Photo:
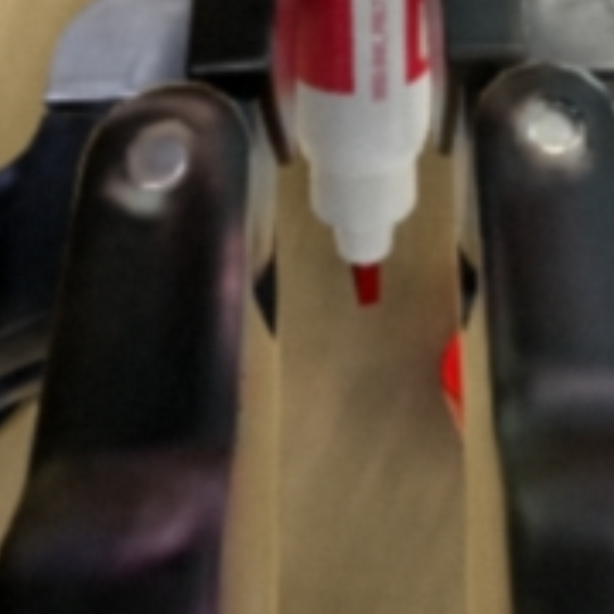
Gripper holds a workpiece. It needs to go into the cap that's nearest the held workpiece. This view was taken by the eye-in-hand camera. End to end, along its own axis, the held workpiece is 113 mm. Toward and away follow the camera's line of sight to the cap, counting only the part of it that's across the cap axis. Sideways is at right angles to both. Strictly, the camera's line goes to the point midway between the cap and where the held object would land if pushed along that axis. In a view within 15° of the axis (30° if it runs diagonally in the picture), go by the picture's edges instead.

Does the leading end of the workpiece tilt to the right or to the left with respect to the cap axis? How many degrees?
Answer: 24° left
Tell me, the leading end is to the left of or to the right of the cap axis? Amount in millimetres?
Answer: 10.8 mm left
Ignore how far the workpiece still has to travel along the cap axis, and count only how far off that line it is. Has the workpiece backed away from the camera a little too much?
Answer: No
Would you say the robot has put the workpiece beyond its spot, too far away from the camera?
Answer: No
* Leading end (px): (367, 298)
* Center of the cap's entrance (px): (492, 352)
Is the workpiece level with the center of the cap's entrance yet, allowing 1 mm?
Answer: No
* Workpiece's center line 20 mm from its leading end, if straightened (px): (297, 168)
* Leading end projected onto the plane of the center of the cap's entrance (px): (428, 413)
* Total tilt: 24°
